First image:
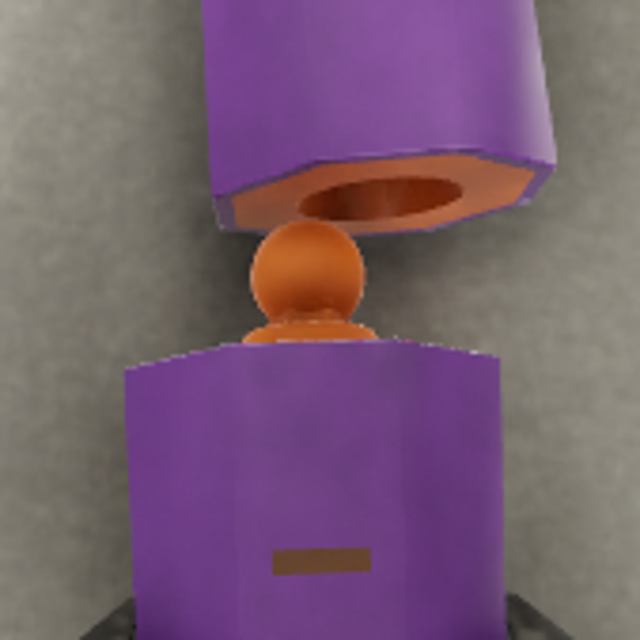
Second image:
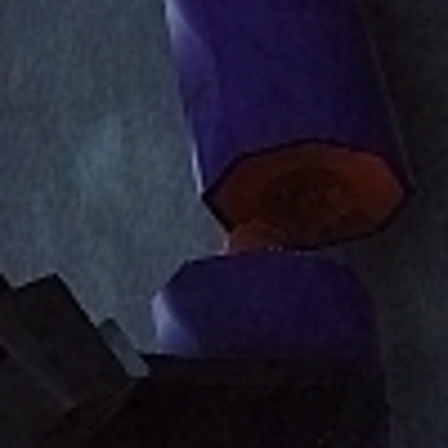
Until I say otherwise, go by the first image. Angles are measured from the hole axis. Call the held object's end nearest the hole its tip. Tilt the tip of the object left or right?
Left
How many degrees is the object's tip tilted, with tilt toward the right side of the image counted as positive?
3°
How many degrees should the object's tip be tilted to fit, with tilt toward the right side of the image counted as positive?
-3°
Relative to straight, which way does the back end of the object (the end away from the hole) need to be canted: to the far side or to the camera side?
Far side
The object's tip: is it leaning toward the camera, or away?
away
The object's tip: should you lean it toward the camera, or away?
toward
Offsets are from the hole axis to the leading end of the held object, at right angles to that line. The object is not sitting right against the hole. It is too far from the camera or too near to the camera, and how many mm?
Too near to the camera, by 7.7 mm.
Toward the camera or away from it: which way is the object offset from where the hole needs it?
Toward
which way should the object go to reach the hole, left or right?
right
